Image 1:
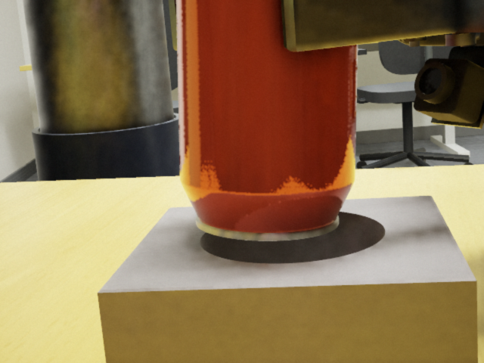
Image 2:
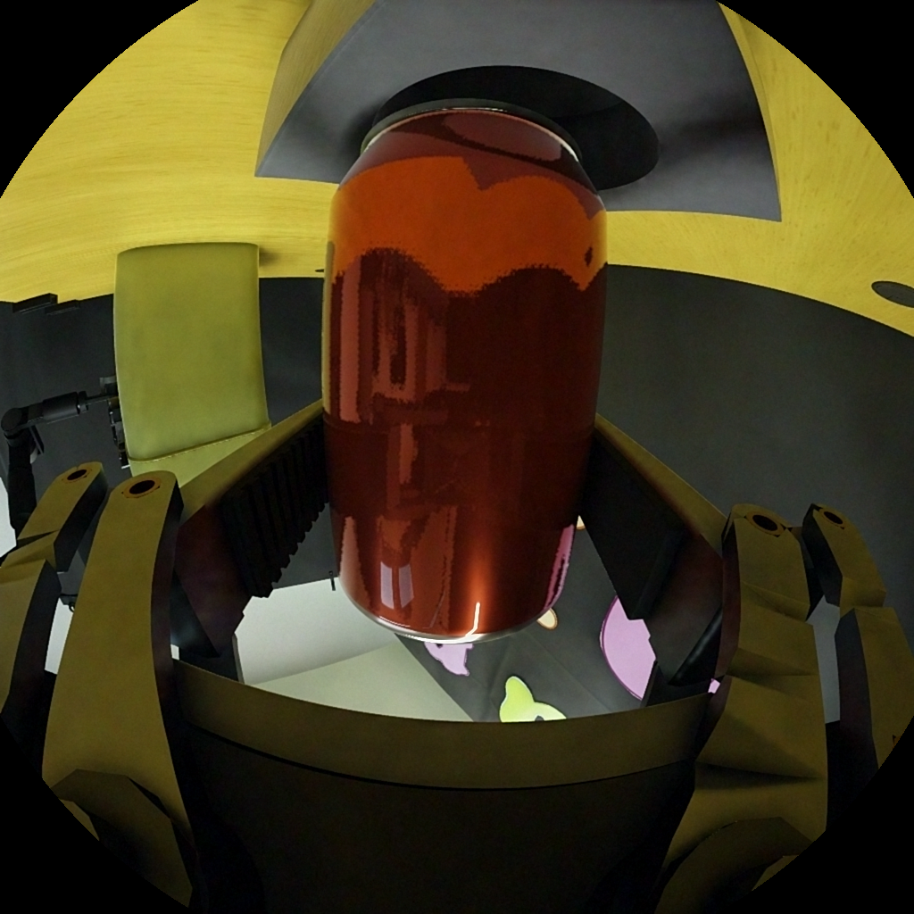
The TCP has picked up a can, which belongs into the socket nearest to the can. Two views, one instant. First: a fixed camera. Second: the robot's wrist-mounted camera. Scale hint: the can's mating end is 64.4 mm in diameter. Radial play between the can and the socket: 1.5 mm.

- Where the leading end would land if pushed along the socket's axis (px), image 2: (472, 149)
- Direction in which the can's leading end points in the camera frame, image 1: [0.01, 0.98, 0.18]
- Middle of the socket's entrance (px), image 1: (291, 233)
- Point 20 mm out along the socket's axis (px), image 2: (511, 219)
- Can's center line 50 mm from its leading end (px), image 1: (266, 88)
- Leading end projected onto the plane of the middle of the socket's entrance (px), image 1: (267, 230)
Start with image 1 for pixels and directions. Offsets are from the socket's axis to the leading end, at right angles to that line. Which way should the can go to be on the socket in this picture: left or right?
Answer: right
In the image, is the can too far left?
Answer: Yes
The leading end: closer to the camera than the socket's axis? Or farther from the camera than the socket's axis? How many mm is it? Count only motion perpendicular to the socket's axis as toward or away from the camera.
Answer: Farther, 6 mm
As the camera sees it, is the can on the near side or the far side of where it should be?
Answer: the far side
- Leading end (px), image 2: (471, 158)
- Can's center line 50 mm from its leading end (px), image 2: (461, 350)
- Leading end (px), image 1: (267, 222)
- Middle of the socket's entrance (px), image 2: (515, 147)
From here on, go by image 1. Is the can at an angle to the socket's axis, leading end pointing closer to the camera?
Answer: Yes
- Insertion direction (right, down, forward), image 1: [0.08, 0.97, 0.21]
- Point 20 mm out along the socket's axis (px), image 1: (288, 180)
